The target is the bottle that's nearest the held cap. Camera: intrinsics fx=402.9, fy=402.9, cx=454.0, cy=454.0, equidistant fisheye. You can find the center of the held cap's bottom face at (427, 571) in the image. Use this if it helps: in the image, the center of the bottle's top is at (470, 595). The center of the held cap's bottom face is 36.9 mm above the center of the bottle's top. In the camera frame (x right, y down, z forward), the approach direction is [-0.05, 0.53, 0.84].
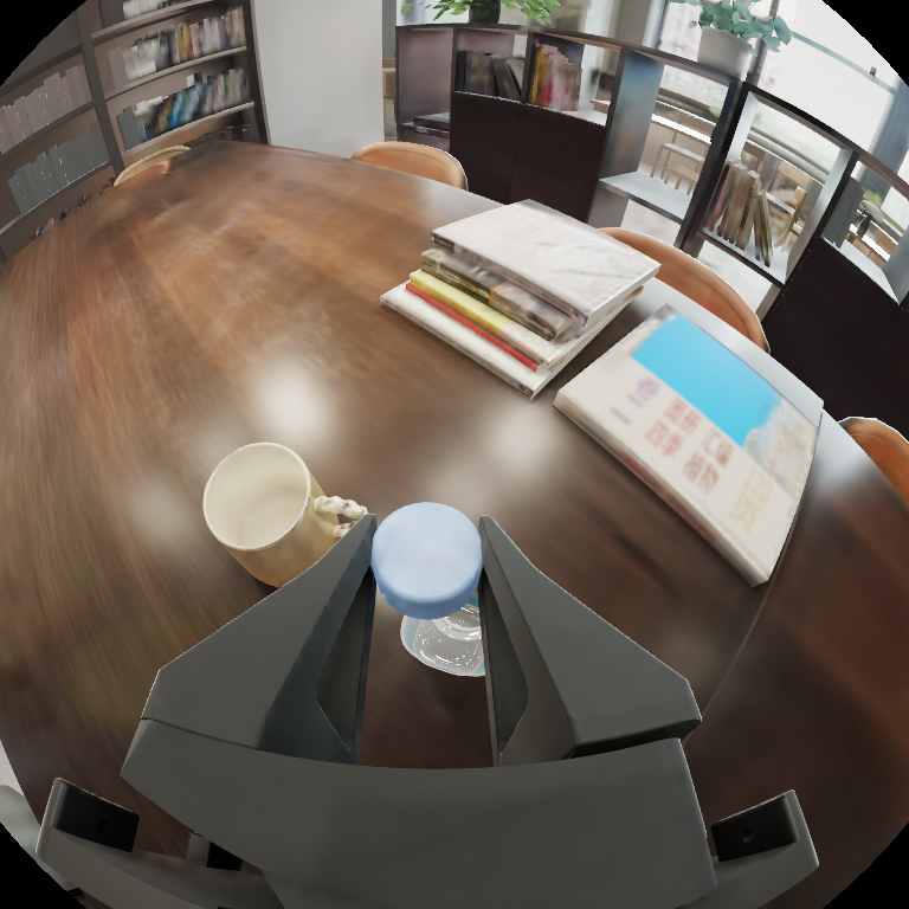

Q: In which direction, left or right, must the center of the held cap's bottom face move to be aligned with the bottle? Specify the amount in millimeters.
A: 15.7 mm right

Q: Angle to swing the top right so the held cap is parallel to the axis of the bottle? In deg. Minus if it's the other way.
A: 0

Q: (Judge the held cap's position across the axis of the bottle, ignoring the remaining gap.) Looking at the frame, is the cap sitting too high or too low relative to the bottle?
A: Too low

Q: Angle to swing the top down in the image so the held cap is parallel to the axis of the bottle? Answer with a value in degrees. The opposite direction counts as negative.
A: +7

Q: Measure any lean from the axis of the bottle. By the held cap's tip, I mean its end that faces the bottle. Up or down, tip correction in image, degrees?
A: Up 7°

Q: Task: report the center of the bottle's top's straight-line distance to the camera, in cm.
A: 15.8 cm

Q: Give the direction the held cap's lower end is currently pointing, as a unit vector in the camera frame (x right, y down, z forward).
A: [-0.05, 0.63, 0.77]

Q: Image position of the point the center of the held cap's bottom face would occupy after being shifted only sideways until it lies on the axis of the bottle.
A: (480, 569)

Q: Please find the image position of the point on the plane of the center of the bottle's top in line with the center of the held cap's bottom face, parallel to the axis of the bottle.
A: (428, 596)
